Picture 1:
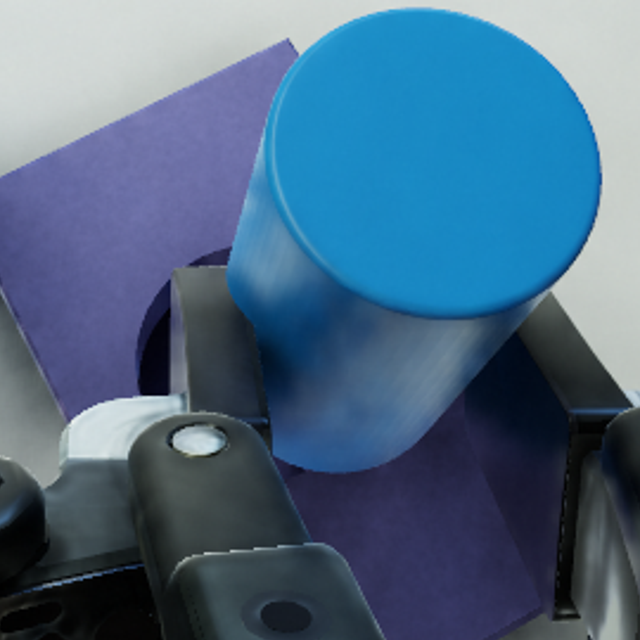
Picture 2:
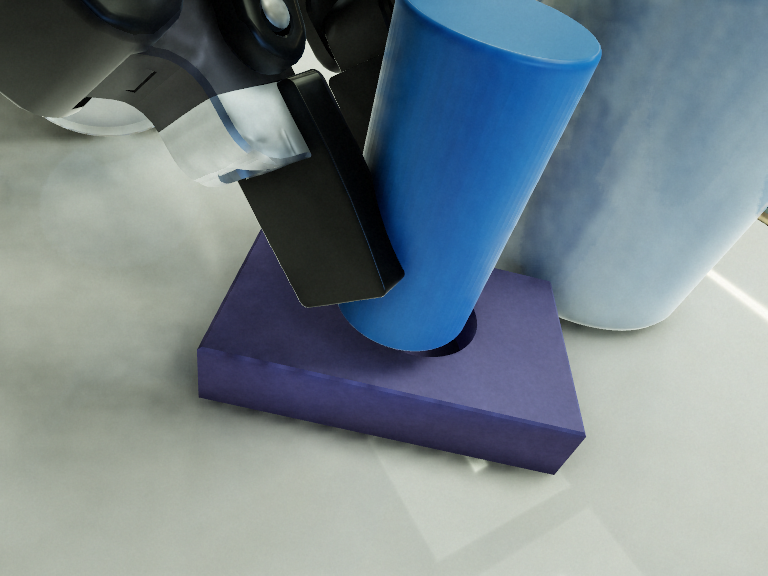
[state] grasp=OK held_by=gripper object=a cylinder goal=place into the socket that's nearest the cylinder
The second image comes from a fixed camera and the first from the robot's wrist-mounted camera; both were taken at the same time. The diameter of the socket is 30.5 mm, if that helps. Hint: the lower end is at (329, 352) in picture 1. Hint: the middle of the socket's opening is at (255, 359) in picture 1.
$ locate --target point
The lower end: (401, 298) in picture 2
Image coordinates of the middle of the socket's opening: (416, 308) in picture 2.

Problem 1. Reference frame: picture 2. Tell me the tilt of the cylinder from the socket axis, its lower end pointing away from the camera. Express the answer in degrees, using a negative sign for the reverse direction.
4

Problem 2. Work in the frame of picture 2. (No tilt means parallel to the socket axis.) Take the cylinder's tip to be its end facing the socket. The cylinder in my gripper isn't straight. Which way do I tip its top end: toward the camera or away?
Away from the camera.

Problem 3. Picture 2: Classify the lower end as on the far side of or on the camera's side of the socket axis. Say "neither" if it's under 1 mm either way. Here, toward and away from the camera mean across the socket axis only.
camera's side

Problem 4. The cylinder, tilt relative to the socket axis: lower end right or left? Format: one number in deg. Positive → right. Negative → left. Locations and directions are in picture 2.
-1
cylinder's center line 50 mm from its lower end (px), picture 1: (411, 194)
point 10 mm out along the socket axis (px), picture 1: (259, 339)
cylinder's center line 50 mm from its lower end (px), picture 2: (479, 76)
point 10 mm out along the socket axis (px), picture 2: (427, 276)
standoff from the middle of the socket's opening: 7.9 mm
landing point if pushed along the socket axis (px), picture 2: (393, 323)
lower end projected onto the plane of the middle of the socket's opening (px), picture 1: (323, 367)

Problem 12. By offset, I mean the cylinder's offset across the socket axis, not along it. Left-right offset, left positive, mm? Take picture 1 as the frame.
-8.6 mm
